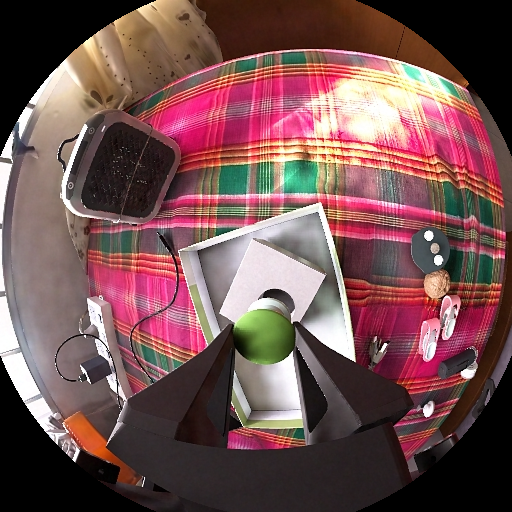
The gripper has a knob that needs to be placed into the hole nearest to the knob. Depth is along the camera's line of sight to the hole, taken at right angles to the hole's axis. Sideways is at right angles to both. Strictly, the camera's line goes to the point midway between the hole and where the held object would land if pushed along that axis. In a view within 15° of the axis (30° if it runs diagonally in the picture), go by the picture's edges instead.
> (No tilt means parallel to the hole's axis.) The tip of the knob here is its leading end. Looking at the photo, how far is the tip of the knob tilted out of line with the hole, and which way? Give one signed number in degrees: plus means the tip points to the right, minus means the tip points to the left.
-7°
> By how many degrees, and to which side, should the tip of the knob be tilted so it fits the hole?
7° to the right
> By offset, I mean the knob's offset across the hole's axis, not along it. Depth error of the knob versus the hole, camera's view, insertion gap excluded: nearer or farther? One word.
nearer
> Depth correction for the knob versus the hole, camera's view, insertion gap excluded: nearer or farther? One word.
farther
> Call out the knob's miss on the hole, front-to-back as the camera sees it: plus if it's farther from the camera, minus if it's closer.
-2.4 mm
